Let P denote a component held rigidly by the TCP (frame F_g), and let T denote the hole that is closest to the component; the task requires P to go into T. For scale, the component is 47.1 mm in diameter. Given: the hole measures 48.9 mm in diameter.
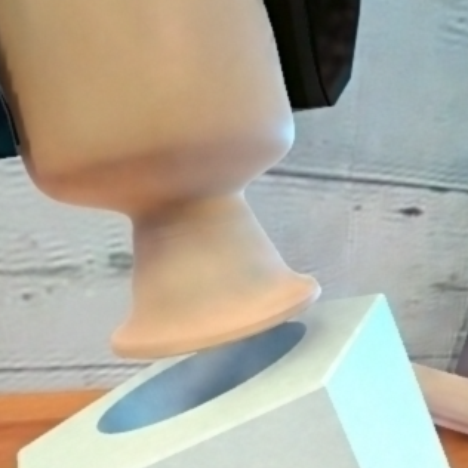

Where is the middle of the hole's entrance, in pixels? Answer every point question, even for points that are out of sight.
(207, 368)
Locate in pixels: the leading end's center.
(221, 316)
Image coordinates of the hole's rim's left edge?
(98, 420)
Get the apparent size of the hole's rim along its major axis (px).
233 px
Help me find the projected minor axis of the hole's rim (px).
48 px
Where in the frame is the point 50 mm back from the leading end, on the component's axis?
(142, 54)
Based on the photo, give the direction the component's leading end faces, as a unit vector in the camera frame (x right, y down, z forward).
[0.22, 0.94, 0.25]
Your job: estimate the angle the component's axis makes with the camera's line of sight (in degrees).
77°
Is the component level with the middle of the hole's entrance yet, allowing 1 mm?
no
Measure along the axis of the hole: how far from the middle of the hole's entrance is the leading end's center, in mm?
11 mm
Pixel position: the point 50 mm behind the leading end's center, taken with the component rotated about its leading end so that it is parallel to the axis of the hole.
(109, 73)
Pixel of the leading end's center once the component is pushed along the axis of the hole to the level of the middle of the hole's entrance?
(242, 361)
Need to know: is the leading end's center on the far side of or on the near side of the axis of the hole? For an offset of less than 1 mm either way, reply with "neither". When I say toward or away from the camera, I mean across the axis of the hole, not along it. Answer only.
near side
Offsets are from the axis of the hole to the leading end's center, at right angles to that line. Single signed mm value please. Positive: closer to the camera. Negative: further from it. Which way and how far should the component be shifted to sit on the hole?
-9
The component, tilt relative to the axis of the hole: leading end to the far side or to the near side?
far side
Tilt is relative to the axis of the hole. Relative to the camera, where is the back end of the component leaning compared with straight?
Toward the camera
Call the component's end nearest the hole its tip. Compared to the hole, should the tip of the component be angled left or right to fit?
Right.
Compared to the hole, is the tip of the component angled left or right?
Left.
